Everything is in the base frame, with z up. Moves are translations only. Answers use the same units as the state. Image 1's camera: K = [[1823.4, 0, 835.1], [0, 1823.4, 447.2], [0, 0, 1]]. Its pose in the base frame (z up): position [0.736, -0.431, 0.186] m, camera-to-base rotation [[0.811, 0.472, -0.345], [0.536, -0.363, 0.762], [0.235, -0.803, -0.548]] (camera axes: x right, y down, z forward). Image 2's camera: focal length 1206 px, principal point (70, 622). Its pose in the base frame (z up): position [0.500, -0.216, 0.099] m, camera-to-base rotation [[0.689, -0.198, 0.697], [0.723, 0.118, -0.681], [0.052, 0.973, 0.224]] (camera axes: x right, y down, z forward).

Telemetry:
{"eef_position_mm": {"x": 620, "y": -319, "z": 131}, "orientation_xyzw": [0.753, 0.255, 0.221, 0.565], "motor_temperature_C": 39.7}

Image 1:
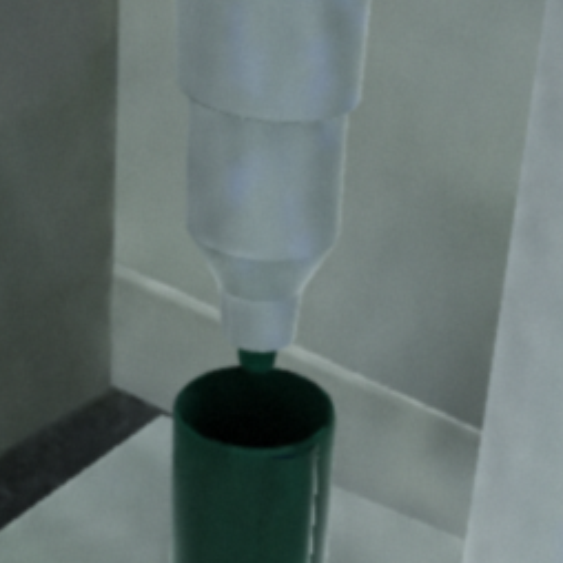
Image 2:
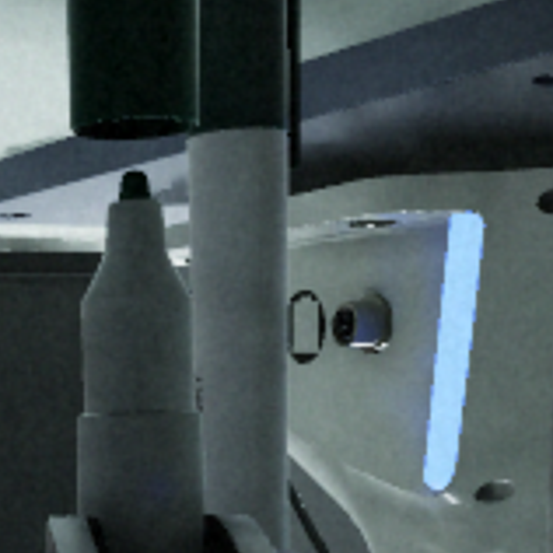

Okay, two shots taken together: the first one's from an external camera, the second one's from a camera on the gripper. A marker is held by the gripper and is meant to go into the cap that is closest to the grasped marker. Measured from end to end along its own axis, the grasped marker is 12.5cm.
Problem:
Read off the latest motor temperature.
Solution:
39.7 C
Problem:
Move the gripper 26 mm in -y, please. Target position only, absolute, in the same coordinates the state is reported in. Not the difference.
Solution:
{"x": 620, "y": -345, "z": 131}
